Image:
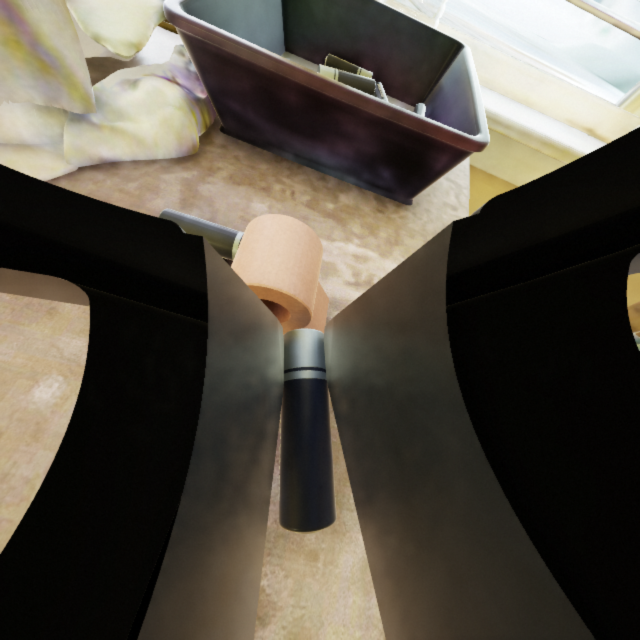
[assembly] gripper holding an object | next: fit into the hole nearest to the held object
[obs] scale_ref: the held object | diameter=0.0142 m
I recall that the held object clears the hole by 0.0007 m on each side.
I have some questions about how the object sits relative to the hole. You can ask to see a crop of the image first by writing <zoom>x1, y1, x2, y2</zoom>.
<zoom>200, 230, 450, 480</zoom>
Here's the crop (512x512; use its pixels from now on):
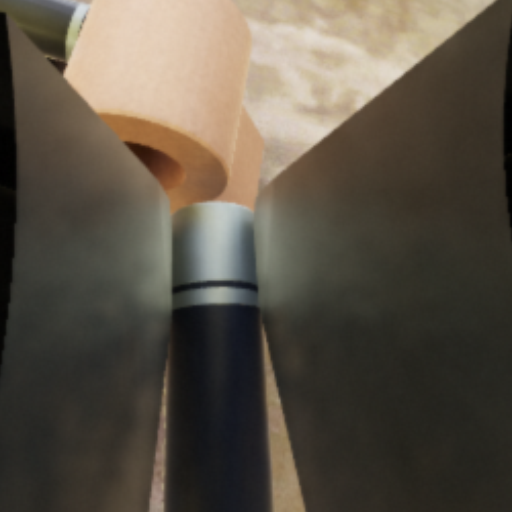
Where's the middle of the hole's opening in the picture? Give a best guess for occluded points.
(136, 167)
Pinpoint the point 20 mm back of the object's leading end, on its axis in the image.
(215, 339)
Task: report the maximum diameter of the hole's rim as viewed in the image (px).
101
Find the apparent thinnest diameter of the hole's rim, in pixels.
44
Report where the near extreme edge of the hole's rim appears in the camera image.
(138, 143)
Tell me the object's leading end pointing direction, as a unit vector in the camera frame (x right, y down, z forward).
[-0.05, -0.90, 0.43]
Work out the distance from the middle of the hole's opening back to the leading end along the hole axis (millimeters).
3.5
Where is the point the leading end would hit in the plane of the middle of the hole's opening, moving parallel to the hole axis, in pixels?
(216, 192)
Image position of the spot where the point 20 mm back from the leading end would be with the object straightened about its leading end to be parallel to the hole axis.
(189, 337)
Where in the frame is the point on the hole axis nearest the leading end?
(131, 187)
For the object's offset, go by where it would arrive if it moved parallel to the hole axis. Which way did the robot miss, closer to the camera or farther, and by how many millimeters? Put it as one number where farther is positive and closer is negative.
+2.5 mm
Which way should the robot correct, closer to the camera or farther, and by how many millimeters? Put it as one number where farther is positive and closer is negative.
-2.5 mm
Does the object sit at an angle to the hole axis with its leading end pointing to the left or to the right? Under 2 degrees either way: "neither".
left
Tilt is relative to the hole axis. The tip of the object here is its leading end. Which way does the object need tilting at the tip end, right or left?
Right
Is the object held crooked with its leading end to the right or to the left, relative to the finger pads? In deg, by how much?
1 degree right
